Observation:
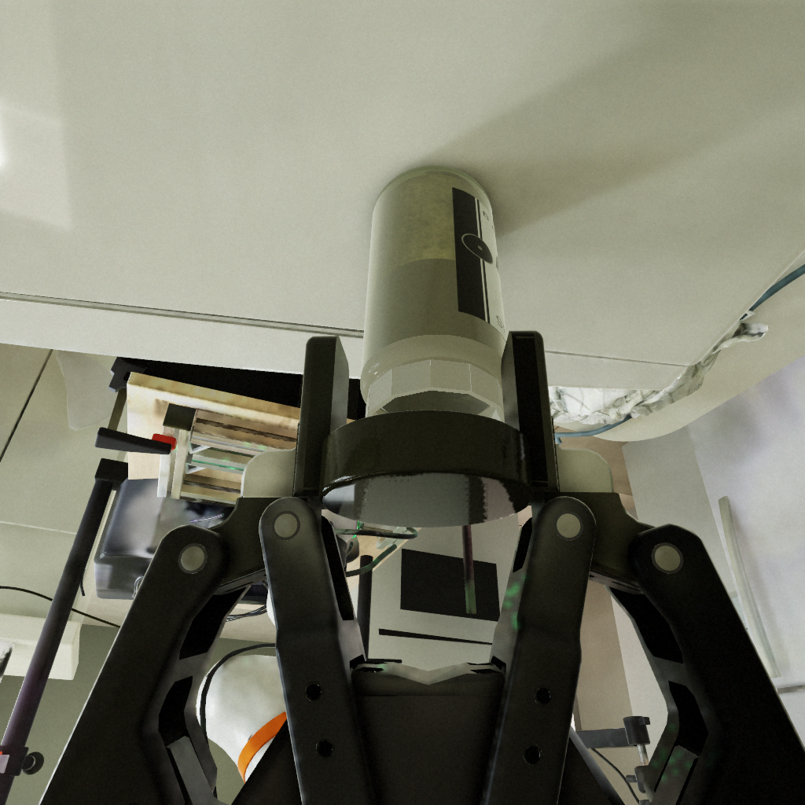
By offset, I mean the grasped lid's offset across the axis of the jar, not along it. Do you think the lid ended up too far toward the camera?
Yes
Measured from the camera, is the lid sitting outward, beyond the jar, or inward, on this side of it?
Inward
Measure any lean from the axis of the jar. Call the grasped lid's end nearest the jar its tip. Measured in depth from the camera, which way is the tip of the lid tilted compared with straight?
Toward the camera
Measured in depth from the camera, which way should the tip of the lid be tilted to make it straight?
Away from the camera
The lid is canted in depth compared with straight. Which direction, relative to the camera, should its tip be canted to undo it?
Away from the camera
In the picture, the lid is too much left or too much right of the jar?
Too much left
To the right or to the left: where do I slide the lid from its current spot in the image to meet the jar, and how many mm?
To the right, 2.7 mm
